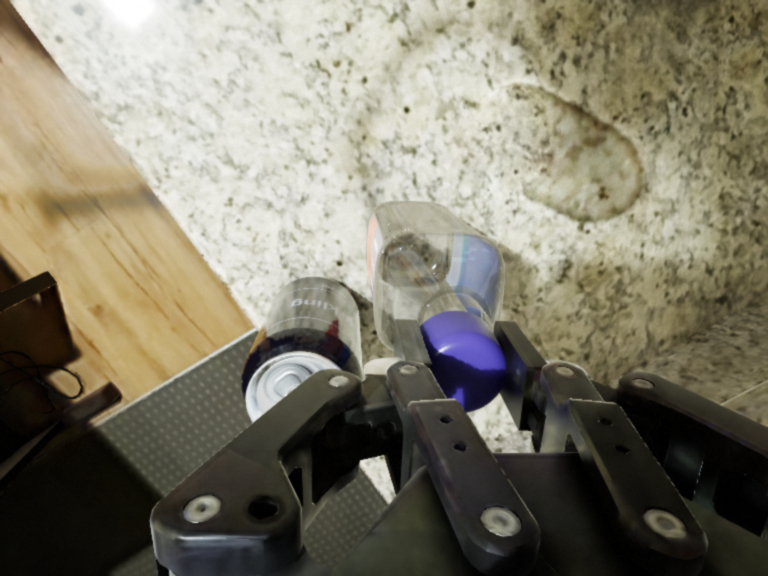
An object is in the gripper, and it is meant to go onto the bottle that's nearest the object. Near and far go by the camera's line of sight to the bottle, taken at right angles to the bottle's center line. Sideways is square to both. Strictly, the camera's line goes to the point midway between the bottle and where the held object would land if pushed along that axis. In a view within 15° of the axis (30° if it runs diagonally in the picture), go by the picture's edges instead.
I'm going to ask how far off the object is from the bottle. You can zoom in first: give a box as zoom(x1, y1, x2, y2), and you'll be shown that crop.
zoom(360, 280, 530, 450)
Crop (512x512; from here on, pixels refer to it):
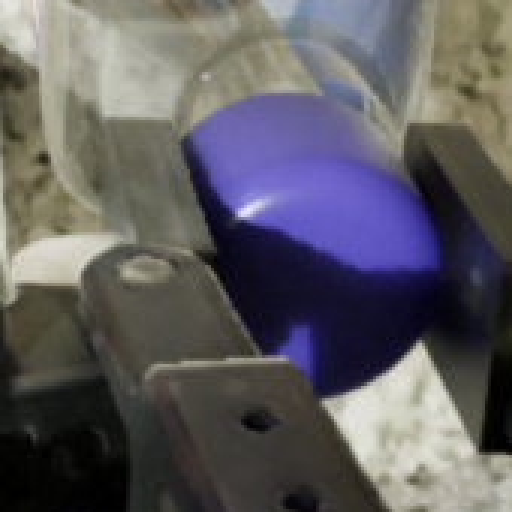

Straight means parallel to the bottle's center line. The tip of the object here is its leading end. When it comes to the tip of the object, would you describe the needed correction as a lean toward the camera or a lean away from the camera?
Away

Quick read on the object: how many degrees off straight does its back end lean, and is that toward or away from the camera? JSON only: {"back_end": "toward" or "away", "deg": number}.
{"back_end": "away", "deg": 3}

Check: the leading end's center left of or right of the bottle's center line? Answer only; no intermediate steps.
left

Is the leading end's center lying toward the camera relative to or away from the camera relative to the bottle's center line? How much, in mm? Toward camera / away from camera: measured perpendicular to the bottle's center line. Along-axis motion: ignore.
3.1 mm toward

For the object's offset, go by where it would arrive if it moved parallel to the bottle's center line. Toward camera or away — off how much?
3.1 mm toward the camera.

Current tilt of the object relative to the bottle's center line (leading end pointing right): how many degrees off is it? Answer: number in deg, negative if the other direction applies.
2

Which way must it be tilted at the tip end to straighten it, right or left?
left

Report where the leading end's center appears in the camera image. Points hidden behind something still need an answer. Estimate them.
(276, 209)

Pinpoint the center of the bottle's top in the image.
(307, 170)

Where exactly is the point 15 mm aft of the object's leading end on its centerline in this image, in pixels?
(303, 274)

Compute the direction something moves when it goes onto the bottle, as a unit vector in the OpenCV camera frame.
[-0.07, -0.30, 0.95]

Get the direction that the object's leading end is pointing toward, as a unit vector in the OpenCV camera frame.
[-0.07, -0.36, 0.93]

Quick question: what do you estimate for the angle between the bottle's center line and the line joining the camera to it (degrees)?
27

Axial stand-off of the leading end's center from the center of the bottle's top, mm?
11.6 mm

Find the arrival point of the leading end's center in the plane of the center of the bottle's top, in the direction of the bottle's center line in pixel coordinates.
(258, 170)

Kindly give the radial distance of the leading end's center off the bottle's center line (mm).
6.4
